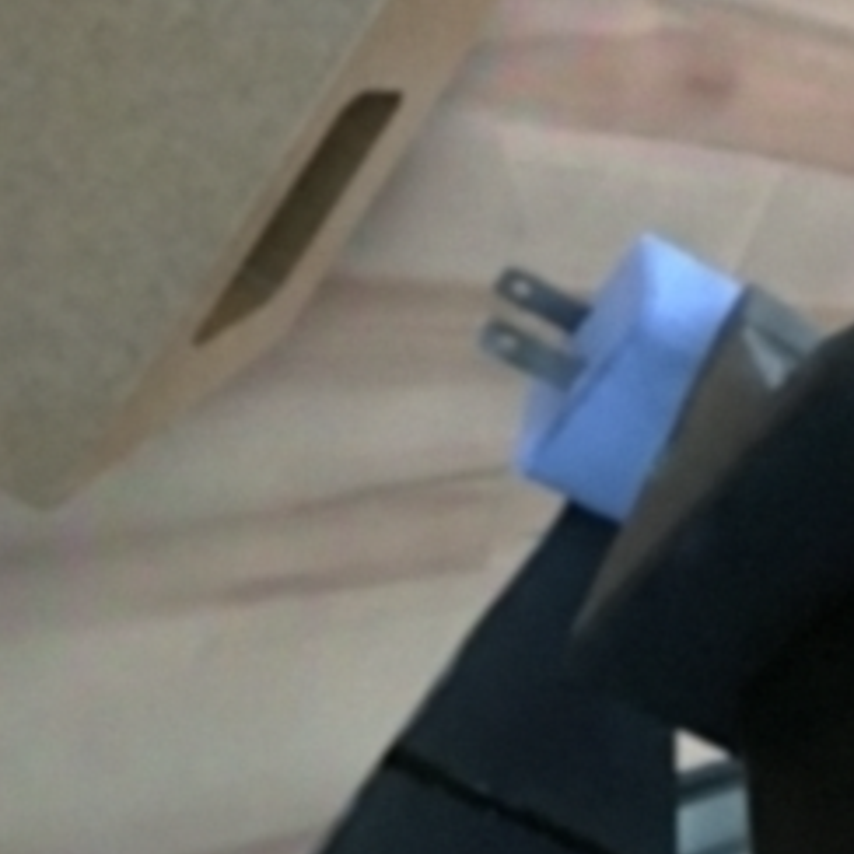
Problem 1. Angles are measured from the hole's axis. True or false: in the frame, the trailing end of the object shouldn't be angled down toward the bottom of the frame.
False

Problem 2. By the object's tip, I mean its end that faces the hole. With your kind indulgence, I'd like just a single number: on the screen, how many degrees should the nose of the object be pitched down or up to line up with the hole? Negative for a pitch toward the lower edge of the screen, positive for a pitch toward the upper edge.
+3.1°

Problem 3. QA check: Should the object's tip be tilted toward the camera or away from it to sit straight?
The tip should be tilted 7.9° away from the camera.

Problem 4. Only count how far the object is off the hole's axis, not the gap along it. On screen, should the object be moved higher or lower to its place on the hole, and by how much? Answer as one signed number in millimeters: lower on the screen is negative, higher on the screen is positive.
-1.9 mm

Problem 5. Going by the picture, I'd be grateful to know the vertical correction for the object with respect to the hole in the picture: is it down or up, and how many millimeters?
Down, 1.9 mm

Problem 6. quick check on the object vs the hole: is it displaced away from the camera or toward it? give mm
away from the camera, 3.3 mm
